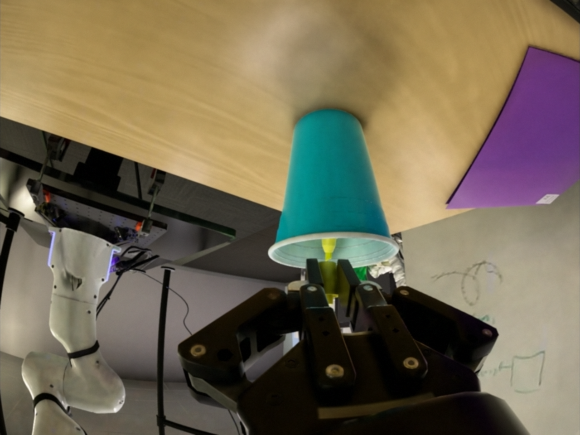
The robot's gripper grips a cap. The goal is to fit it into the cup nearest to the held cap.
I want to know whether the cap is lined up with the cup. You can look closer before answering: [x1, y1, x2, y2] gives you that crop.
[200, 140, 430, 370]
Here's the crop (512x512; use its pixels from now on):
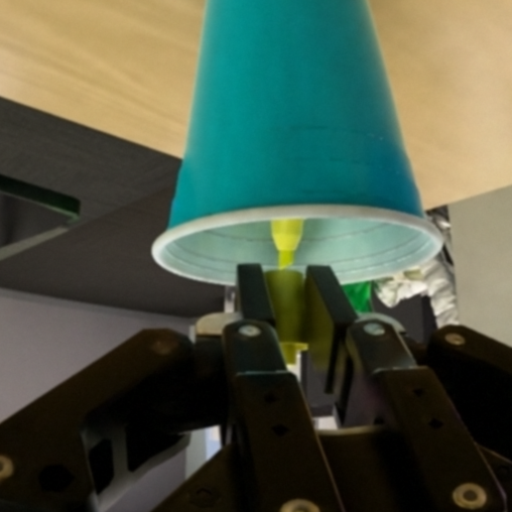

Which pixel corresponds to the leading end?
(279, 276)

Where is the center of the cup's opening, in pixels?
(298, 260)

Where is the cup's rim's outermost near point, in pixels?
(300, 218)

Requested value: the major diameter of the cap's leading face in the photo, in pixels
48 px

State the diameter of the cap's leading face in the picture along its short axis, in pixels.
12 px

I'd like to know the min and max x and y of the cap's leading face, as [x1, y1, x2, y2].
[255, 269, 303, 282]

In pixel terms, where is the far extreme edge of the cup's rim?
(297, 286)

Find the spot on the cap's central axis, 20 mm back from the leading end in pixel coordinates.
(281, 340)

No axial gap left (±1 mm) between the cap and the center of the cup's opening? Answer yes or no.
No

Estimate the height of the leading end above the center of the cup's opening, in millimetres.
7.4 mm

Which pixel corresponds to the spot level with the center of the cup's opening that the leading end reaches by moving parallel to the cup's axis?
(279, 252)

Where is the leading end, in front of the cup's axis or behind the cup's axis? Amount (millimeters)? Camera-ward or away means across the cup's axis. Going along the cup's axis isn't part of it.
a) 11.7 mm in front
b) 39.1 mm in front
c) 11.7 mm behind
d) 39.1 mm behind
a

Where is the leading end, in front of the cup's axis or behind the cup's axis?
In front

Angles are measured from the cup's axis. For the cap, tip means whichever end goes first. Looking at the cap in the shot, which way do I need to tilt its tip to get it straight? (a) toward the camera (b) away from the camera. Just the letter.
a

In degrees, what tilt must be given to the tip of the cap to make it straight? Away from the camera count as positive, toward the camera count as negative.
-3°

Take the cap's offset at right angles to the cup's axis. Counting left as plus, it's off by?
6.0 mm

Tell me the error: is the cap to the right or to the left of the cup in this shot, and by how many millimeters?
To the left, 6.0 millimeters

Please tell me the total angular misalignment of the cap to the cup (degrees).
3 degrees

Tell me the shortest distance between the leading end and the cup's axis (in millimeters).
13.1 mm
